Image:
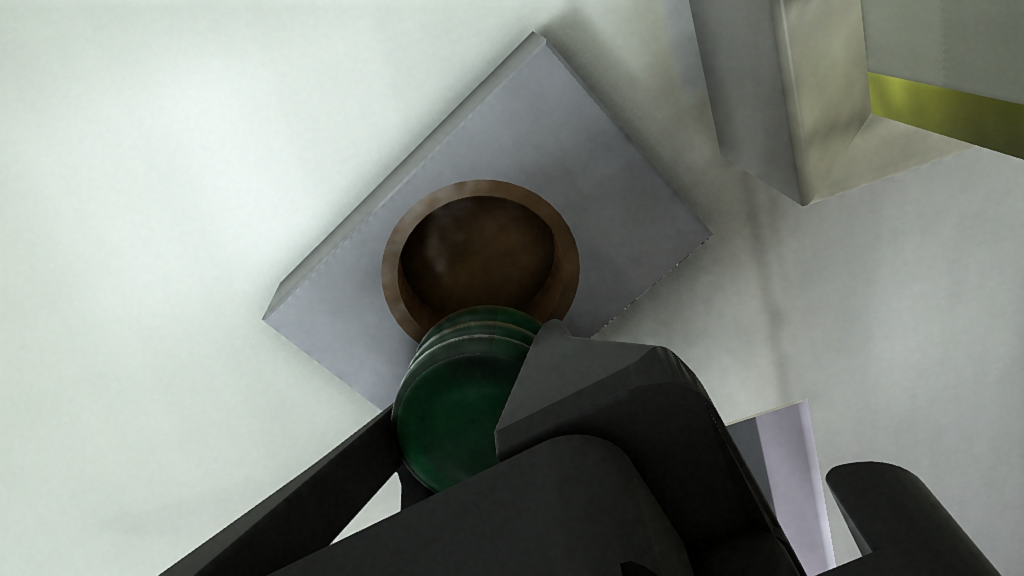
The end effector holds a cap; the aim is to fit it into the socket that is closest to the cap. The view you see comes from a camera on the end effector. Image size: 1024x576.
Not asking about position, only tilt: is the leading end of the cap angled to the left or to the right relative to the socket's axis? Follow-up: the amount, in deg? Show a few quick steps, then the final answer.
Leading end at (491, 377)
20 mm back along its center line: (483, 425)
If it were straight, that would be at (499, 432)
The difference has a component of 14.6 px to the left
At about 5.24 px/mm, that's 14.6 / 5.24 = 2.8 mm
Its rear end leans asin(2.8 / 20) = 8° that way, so its leading end points to the right
Answer: 8° right
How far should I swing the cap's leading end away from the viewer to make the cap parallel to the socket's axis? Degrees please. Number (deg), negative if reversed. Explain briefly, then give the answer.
Leading end at (491, 377)
20 mm back along its center line: (483, 425)
If it were straight, that would be at (499, 432)
The difference has a component of 9.0 px toward the viewer
At about 4.29 px/mm, that's 9.0 / 4.29 = 2.1 mm
Its rear end leans asin(2.1 / 20) = 6° that way, so its leading end points away from the viewer
Answer: -6
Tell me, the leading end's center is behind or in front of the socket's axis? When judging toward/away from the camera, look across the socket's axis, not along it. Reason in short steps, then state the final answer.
Leading end at (491, 377), socket at (482, 276)
Gap along the axis ≈ 7.0 mm
Pushed straight in, it lands at (488, 360)
Its miss has a component of 84.5 px away from the viewer
Scale that way ≈ 4.02 px/mm
Offset = 84.5 / 4.02 = 21.0 mm
Answer: Behind
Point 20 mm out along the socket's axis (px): (489, 318)
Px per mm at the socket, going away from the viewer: 4.3
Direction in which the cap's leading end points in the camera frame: [0.05, -0.34, 0.94]
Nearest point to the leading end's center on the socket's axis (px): (484, 289)
